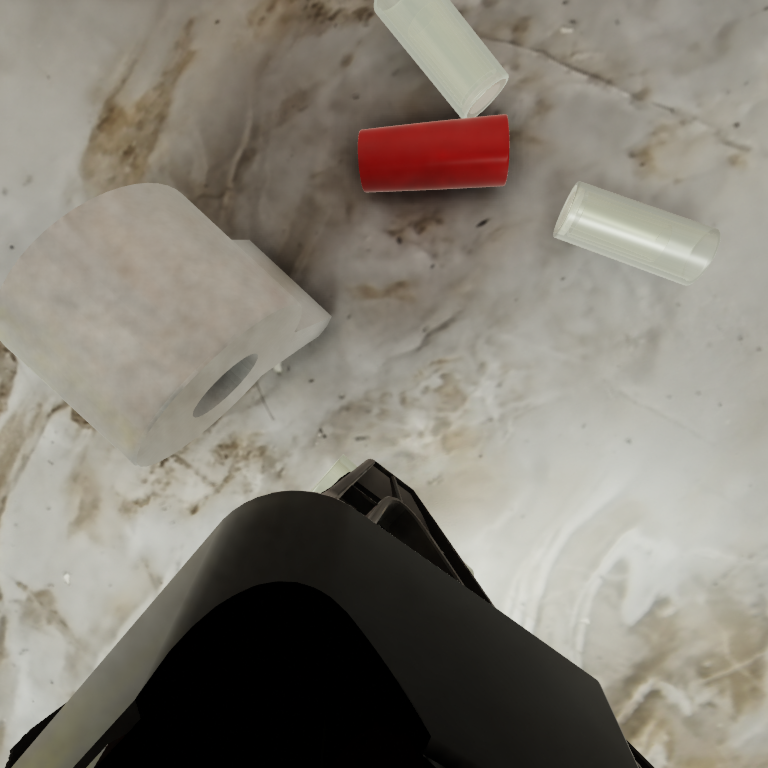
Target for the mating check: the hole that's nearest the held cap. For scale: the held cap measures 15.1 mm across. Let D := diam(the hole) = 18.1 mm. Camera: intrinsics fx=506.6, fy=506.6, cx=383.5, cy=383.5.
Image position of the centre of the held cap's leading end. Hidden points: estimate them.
(319, 481)
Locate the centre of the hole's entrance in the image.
(226, 385)
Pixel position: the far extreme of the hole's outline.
(232, 391)
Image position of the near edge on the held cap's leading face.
(319, 482)
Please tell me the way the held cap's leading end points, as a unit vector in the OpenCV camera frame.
[-0.75, -0.66, 0.01]
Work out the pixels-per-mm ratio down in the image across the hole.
4.9
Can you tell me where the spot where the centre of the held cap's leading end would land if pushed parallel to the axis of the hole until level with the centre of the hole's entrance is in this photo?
(221, 390)
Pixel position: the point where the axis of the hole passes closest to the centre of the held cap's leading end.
(324, 475)
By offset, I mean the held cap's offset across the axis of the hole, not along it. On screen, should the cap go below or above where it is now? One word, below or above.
above
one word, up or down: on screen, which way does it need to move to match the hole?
up
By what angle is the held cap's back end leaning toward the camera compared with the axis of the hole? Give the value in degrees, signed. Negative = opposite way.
1.2
